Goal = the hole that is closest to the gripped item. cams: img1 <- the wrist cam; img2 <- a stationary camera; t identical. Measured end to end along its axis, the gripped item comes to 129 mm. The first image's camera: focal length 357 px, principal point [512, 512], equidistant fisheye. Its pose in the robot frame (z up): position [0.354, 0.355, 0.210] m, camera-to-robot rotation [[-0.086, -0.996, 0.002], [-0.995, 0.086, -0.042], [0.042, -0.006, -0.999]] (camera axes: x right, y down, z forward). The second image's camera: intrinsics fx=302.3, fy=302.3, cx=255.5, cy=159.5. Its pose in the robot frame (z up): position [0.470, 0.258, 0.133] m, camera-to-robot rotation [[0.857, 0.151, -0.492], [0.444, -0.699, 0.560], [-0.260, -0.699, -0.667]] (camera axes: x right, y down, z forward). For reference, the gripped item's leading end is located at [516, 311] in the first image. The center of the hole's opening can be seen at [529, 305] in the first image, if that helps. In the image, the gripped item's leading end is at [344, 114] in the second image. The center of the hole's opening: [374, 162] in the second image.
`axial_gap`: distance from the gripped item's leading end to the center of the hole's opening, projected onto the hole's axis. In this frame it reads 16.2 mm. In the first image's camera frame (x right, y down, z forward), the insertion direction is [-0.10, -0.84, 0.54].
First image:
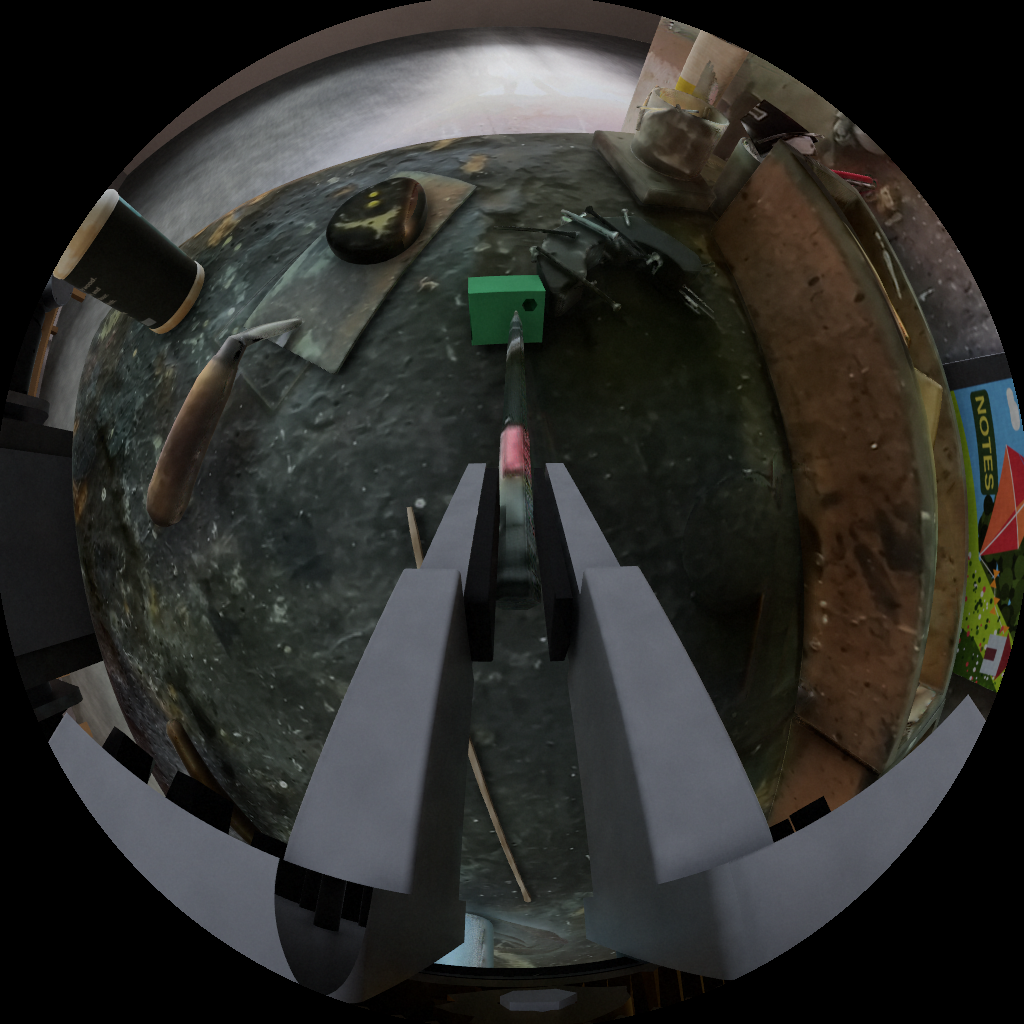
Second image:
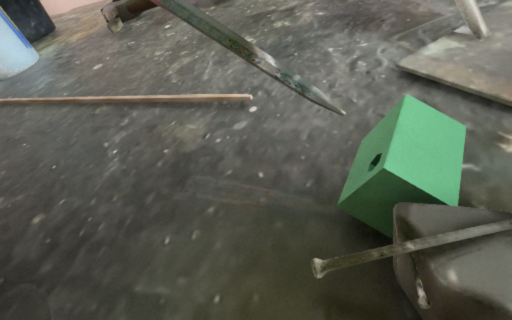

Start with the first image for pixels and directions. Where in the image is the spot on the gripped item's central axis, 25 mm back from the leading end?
[516, 338]
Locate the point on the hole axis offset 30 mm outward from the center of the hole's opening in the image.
[539, 332]
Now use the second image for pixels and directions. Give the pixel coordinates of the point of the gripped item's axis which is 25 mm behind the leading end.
[283, 75]
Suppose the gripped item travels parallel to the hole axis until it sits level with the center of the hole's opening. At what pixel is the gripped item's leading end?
[387, 138]
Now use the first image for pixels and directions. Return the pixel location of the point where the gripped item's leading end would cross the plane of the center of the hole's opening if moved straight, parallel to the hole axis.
[512, 298]
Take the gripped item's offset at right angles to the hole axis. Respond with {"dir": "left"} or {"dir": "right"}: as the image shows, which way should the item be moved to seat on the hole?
{"dir": "right"}
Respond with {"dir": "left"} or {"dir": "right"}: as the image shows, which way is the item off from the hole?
{"dir": "left"}
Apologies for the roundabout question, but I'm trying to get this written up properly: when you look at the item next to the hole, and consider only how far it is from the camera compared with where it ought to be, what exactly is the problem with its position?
It's too close to the camera
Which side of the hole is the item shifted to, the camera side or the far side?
The camera side, 6 mm.
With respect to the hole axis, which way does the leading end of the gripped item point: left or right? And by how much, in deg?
6° right
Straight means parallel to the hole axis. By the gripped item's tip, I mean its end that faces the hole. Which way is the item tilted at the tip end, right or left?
Right
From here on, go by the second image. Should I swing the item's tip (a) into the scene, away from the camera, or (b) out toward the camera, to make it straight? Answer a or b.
a
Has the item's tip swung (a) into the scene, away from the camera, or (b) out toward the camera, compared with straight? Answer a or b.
b
